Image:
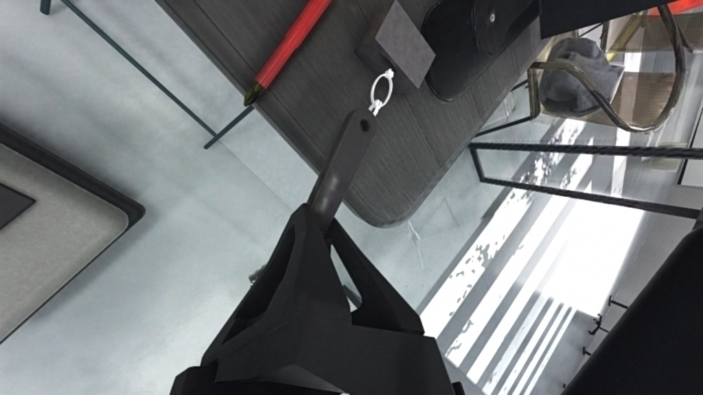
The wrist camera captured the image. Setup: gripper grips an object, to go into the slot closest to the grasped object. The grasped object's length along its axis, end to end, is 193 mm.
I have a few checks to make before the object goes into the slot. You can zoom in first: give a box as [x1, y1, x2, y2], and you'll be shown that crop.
[350, 20, 450, 120]
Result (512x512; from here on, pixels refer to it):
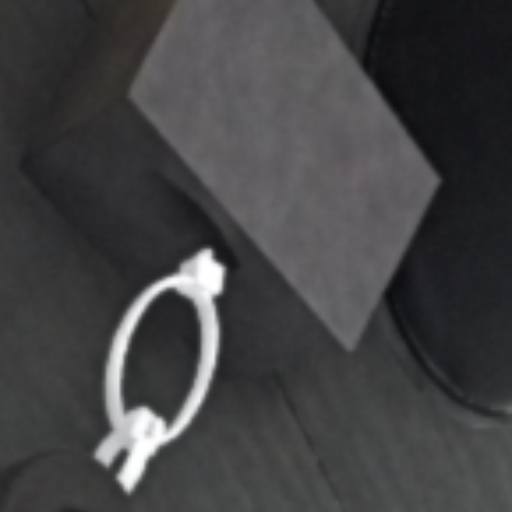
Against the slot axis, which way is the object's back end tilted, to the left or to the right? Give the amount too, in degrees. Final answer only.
right, 2°
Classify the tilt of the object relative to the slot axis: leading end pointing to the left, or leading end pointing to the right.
left
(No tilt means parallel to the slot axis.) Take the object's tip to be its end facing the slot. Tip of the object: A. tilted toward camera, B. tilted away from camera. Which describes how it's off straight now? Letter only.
B
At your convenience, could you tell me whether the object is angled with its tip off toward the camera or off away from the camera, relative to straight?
Away
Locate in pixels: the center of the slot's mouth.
[190, 223]
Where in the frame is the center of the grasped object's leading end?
[211, 257]
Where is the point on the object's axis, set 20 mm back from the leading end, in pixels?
[151, 383]
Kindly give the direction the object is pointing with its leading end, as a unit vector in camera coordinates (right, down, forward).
[0.41, -0.90, 0.11]
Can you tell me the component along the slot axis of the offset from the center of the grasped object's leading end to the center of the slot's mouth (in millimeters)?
2.8 mm
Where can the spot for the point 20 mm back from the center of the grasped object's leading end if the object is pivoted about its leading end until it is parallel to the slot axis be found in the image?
[143, 386]
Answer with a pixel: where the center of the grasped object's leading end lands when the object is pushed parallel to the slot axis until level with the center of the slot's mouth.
[220, 239]
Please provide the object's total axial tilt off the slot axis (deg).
5°
